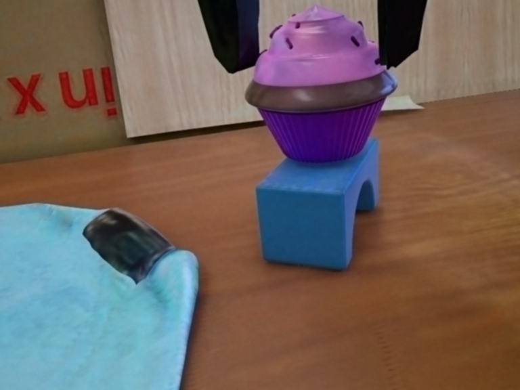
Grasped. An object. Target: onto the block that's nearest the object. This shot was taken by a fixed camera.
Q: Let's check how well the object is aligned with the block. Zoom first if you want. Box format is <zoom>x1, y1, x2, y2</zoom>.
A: <zoom>200, 20, 470, 290</zoom>
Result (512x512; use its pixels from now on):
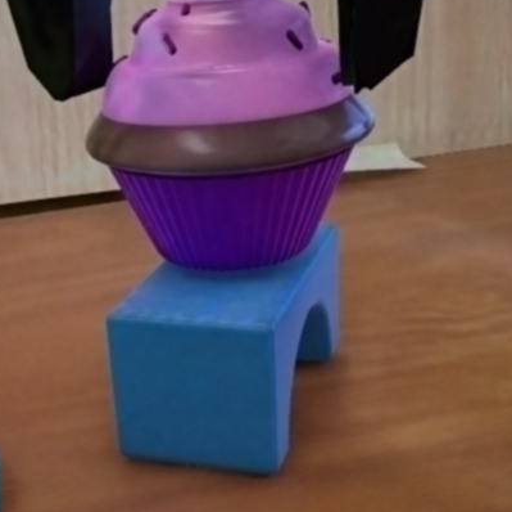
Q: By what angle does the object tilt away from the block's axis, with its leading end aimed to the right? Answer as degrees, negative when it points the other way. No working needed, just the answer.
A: 1
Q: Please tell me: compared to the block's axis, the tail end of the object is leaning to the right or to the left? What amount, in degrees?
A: Left, 1°
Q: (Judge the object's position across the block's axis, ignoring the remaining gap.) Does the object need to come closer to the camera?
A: Yes.
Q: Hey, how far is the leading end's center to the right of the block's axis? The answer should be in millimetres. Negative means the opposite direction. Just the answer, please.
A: 0.4
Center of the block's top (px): (232, 263)
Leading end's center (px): (233, 248)
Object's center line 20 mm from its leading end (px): (228, 148)
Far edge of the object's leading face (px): (232, 224)
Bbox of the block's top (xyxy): [102, 217, 339, 327]
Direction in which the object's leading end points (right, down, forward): [0.10, 0.91, 0.39]
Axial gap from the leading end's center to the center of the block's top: 1.9 mm
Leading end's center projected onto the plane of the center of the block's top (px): (234, 257)
